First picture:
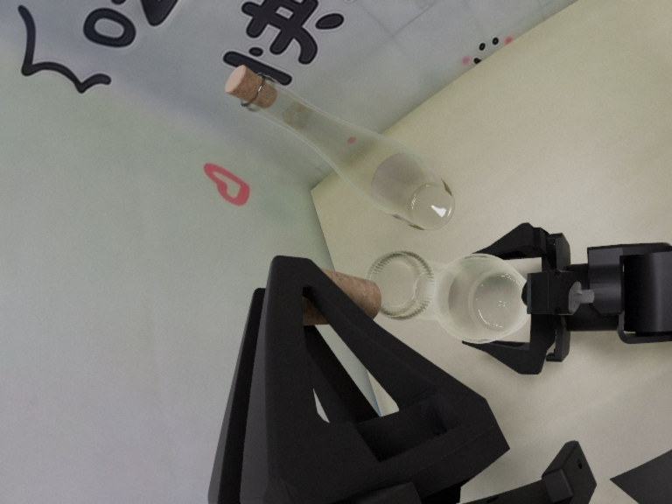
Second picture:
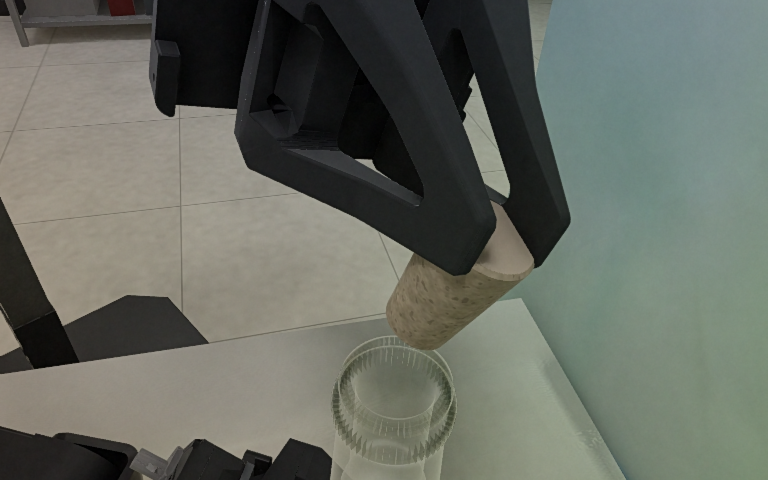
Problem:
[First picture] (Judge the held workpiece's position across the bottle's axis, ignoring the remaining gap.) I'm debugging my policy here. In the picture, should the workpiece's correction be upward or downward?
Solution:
Upward
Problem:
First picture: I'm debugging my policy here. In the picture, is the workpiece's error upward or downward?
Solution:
Downward
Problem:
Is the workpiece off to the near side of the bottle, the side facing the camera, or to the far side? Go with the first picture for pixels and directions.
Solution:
far
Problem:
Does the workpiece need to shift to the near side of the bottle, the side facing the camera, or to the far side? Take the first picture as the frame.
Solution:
near
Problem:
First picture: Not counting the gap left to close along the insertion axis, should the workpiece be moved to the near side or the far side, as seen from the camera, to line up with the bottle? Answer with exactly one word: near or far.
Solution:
near
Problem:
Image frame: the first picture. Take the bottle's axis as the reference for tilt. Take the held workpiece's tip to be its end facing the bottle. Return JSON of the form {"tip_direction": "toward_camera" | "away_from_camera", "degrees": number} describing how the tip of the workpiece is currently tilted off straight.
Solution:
{"tip_direction": "toward_camera", "degrees": 21}
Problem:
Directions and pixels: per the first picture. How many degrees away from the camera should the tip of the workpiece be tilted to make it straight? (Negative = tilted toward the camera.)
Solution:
21°
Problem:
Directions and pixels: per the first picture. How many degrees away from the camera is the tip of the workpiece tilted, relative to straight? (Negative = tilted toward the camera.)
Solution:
-21°
